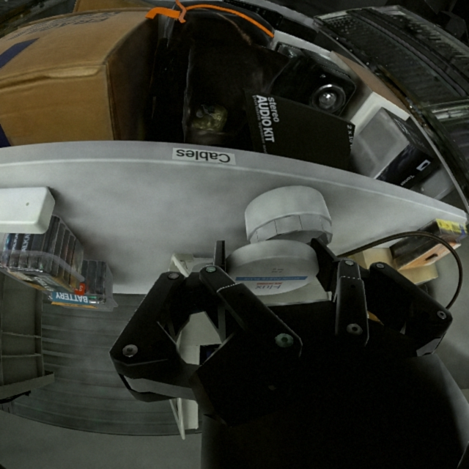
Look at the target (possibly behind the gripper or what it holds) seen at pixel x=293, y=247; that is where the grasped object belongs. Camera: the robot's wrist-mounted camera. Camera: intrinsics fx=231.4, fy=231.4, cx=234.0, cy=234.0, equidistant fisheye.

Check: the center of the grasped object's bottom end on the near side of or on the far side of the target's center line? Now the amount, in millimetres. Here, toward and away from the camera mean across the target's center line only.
1.0 mm to the far side
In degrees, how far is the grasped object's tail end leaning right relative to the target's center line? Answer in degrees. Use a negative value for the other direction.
-1
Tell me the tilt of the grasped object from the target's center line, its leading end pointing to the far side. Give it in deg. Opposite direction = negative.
9
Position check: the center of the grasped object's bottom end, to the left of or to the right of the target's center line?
Left
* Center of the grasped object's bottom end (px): (270, 263)
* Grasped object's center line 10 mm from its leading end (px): (271, 276)
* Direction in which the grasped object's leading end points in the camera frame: [-0.04, -0.83, 0.55]
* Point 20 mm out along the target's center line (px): (298, 275)
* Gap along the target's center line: 7.8 mm
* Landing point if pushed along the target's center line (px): (268, 252)
